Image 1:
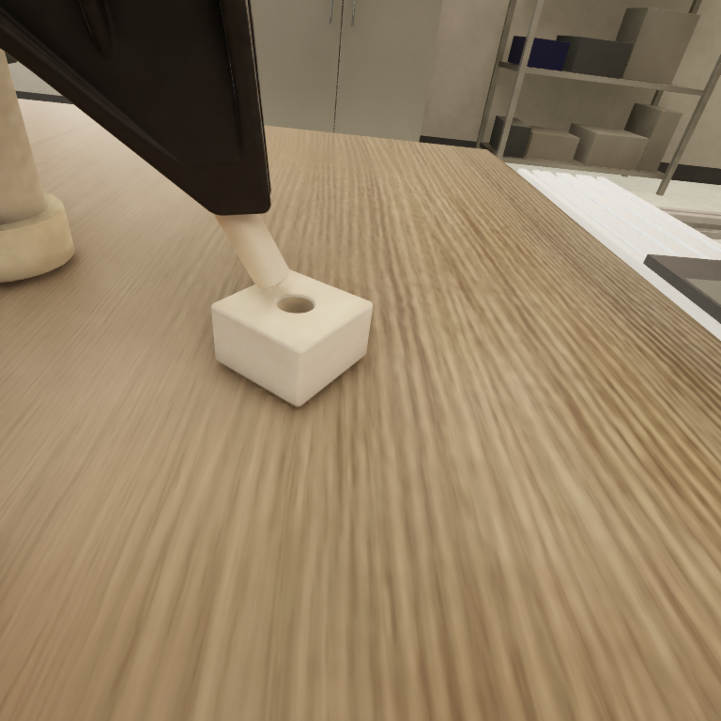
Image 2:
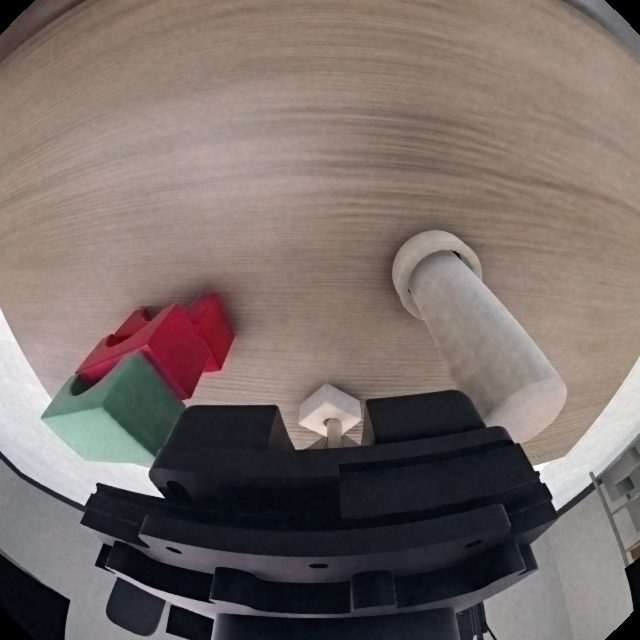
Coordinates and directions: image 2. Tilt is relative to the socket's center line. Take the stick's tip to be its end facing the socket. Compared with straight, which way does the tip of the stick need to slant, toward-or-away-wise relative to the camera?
Toward the camera
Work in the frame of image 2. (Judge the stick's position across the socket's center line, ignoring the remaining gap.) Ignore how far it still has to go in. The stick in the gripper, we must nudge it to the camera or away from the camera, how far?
Away from the camera, 5.6 mm.
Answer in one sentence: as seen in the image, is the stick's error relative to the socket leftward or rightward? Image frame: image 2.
Its error is rightward.
